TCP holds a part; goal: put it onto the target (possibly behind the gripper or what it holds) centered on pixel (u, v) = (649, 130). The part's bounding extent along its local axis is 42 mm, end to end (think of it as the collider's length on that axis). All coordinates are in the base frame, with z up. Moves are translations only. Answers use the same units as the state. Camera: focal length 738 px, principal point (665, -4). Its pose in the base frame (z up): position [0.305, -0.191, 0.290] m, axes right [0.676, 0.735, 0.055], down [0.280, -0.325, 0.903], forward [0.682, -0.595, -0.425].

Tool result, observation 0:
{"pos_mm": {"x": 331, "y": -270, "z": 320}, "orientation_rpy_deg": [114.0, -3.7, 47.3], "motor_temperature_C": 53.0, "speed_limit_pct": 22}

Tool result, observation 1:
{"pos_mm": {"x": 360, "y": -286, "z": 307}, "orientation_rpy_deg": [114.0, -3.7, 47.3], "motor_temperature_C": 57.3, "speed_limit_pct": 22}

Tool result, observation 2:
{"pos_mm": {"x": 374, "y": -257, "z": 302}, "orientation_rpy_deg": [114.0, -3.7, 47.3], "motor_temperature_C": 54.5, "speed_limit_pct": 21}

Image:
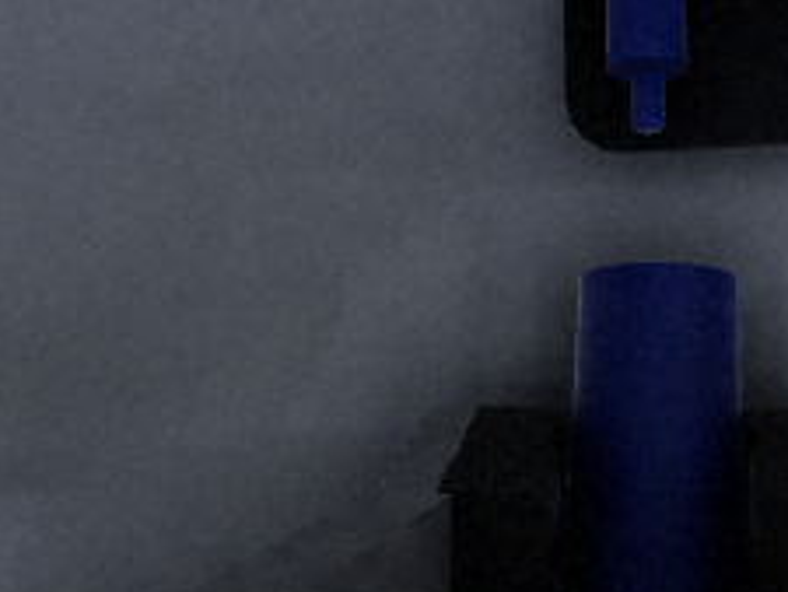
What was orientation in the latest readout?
[114.0, -3.7, 47.3]

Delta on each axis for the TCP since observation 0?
{"x": 43, "y": 13, "z": -18}

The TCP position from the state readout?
{"x": 374, "y": -257, "z": 302}
